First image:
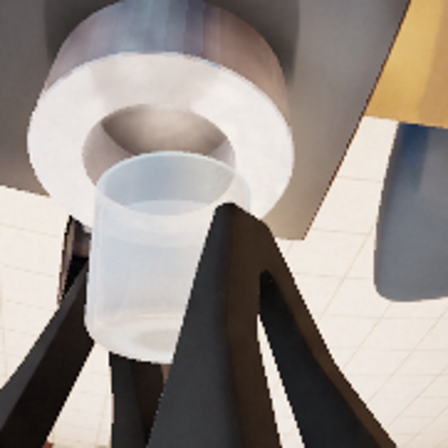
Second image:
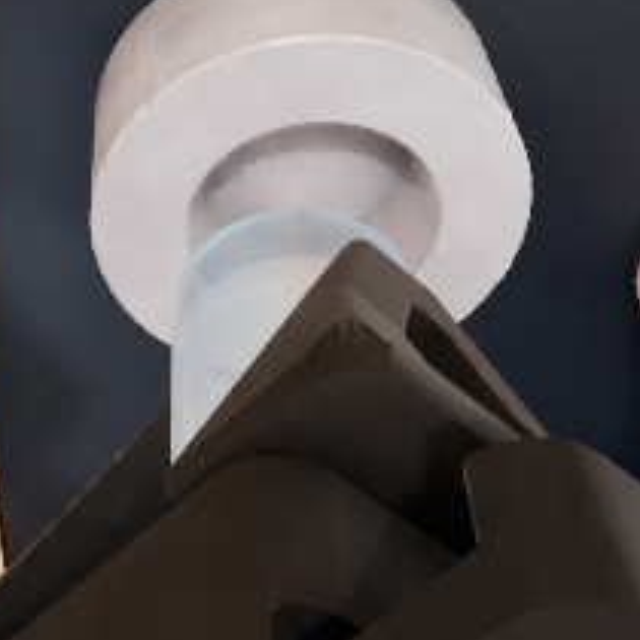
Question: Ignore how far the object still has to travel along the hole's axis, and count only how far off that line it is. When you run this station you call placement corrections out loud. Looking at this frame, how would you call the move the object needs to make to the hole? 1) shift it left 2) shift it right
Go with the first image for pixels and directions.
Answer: 1
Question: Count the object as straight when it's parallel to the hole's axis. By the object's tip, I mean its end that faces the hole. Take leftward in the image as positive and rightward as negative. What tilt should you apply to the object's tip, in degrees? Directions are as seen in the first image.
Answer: -4°
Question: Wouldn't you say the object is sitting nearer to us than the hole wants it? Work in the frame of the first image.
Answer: Yes
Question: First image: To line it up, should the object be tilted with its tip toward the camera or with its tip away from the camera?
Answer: Tilt it 10° with its tip away from the camera.
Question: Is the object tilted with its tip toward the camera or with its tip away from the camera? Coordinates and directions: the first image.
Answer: It's tilted 10° with its tip toward the camera.
